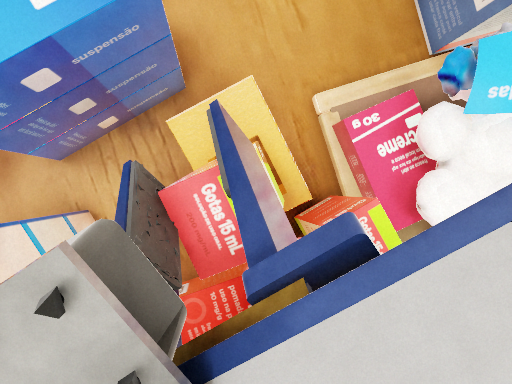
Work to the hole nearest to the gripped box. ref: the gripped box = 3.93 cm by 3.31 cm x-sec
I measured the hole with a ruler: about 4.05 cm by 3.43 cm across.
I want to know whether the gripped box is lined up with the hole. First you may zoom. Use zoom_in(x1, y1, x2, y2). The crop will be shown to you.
zoom_in(140, 120, 350, 330)
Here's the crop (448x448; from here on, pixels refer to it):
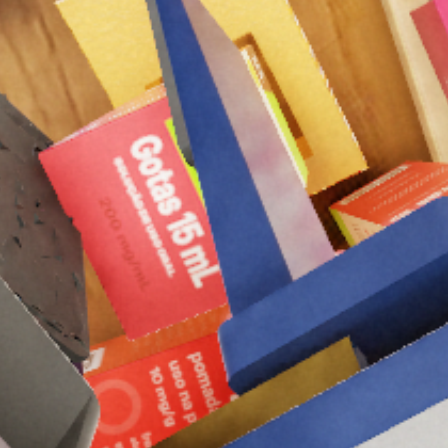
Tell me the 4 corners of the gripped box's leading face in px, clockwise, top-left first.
[144, 91], [251, 43], [308, 172], [202, 216]
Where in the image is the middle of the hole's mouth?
[229, 121]
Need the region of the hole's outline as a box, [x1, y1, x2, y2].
[143, 31, 314, 206]
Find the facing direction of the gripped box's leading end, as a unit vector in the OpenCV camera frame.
[0.11, -0.20, 0.97]
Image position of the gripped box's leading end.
[226, 131]
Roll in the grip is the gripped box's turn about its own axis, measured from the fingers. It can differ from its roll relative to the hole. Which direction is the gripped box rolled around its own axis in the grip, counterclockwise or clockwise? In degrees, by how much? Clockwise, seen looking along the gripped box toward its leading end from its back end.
Clockwise, 9°
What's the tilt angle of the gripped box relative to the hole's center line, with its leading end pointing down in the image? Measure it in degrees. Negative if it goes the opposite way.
5
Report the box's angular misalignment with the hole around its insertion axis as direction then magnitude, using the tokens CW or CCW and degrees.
CW 3
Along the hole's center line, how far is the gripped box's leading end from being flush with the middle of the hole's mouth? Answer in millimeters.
Unclear when looking along the axis: probably 0 to 11 mm. A side view would help.
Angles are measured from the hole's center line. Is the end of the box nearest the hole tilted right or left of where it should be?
right
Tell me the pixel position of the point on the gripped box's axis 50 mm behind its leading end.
[196, 171]
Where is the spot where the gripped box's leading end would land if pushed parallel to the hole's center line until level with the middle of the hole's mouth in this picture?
[227, 126]
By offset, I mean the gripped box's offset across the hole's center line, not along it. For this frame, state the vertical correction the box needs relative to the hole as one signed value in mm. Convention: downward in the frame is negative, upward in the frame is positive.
+1.5 mm
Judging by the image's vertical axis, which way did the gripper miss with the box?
Down
